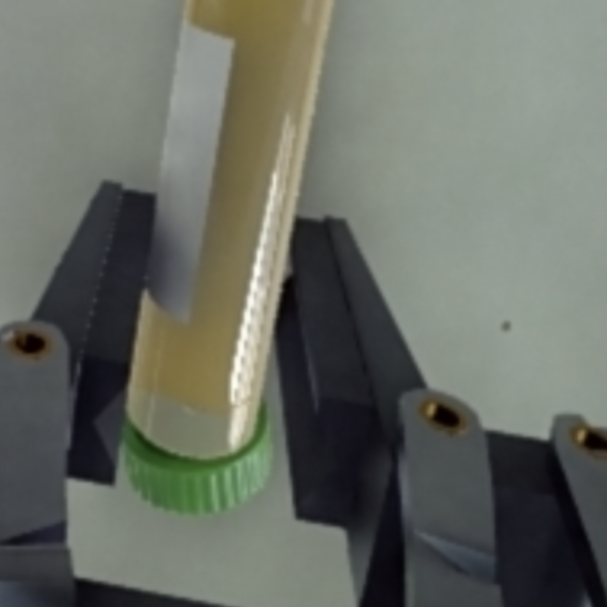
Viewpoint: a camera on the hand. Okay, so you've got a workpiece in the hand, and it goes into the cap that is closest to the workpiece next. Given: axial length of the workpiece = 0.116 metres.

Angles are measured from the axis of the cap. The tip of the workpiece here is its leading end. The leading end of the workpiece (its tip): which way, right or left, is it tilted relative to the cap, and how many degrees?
Left, 13.6°
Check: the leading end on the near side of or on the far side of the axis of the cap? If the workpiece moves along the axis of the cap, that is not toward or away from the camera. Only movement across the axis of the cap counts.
near side
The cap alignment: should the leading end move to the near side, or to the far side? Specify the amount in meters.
far side, 0.0116 m
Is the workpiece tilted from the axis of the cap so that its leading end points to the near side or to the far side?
far side
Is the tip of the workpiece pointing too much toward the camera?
No
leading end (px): (190, 411)
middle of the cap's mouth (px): (193, 416)
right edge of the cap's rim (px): (254, 409)
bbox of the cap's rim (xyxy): [132, 377, 253, 460]
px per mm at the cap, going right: 4.4
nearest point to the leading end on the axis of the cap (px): (188, 376)
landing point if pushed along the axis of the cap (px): (194, 453)
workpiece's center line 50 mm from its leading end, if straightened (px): (166, 192)
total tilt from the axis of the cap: 13.7°
